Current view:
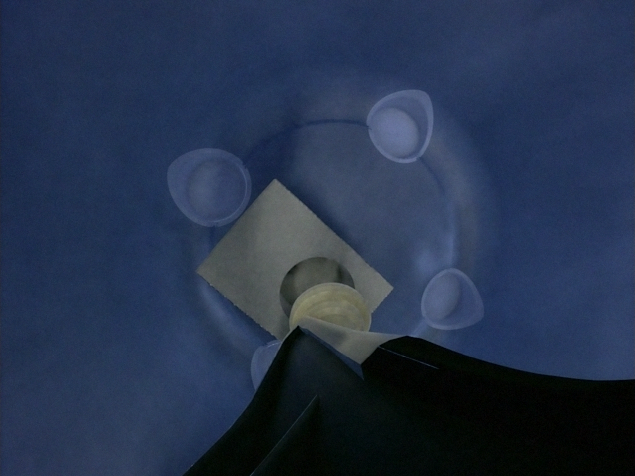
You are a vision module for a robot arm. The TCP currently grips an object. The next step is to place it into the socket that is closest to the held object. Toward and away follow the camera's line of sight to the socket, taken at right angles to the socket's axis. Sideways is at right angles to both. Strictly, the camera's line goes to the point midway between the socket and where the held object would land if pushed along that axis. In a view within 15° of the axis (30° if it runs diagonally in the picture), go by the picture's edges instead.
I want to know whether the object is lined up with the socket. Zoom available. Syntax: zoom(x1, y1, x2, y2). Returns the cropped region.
zoom(270, 240, 410, 380)
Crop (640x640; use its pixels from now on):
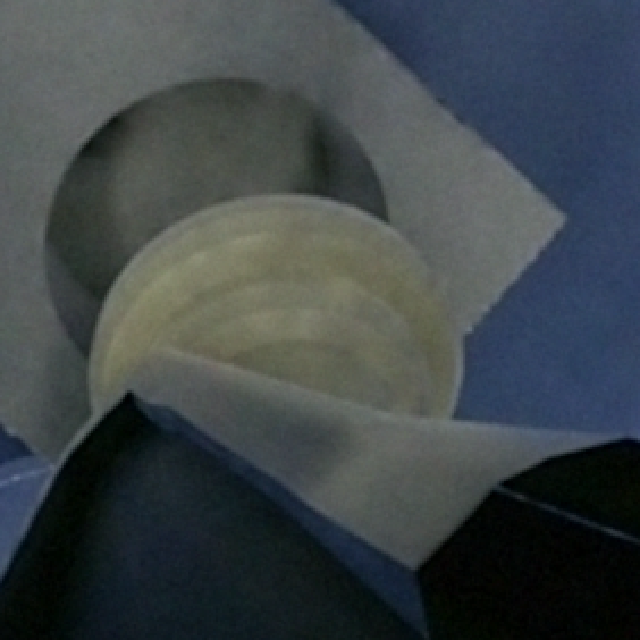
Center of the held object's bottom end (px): (273, 357)
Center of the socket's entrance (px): (220, 251)
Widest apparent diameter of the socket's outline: 351 px
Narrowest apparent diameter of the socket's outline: 329 px
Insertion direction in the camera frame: [-0.15, -0.09, 0.99]
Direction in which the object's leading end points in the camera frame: [-0.05, -0.22, 0.97]
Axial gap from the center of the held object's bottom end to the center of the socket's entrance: 22 mm
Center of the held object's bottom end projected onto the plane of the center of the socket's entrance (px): (226, 268)

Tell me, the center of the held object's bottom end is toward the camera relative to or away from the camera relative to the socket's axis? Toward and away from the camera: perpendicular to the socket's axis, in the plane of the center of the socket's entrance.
Away

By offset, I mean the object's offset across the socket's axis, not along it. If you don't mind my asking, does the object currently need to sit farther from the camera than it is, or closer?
closer

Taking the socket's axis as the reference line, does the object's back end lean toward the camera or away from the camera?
Away

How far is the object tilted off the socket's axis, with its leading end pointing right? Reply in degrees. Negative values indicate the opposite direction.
+8

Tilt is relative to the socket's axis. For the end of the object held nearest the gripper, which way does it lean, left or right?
left
